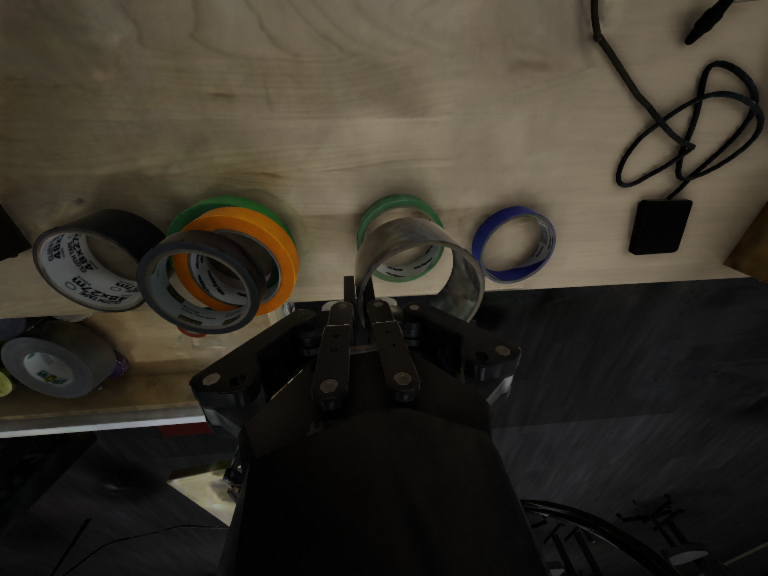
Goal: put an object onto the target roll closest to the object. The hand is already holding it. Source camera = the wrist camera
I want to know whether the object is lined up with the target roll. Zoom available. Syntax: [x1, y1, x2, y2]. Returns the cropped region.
[250, 120, 490, 360]
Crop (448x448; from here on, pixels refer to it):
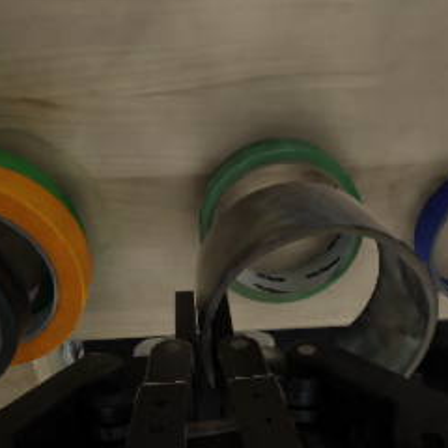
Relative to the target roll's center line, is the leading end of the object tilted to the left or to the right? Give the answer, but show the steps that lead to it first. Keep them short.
Leading end at [289, 276]
30 mm back along its center line: [306, 311]
If it were straight, that would be at [301, 315]
The difference has a component of 5.6 px to the right
At about 2.75 px/mm, that's 5.6 / 2.75 = 2.0 mm
Its back end leans asin(2.0 / 30) = 4° that way, so its leading end points to the left
So: Left
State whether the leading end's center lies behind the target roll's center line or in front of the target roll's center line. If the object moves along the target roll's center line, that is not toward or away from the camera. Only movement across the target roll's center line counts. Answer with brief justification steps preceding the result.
Leading end at [289, 276], target roll at [282, 233]
Gap along the axis ≈ 74.4 mm
Pushed straight on, it lands at [269, 210]
Its miss has a component of 26.5 px toward the viewer
Scale that way ≈ 1.71 px/mm
Offset = 26.5 / 1.71 = 15.5 mm
So: In front
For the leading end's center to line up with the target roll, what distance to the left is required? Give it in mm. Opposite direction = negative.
-3.2
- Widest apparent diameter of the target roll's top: 168 px
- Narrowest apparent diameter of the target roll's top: 151 px
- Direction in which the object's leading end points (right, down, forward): [-0.14, -0.49, 0.86]
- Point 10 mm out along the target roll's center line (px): [285, 241]
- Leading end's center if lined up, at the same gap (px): [306, 303]
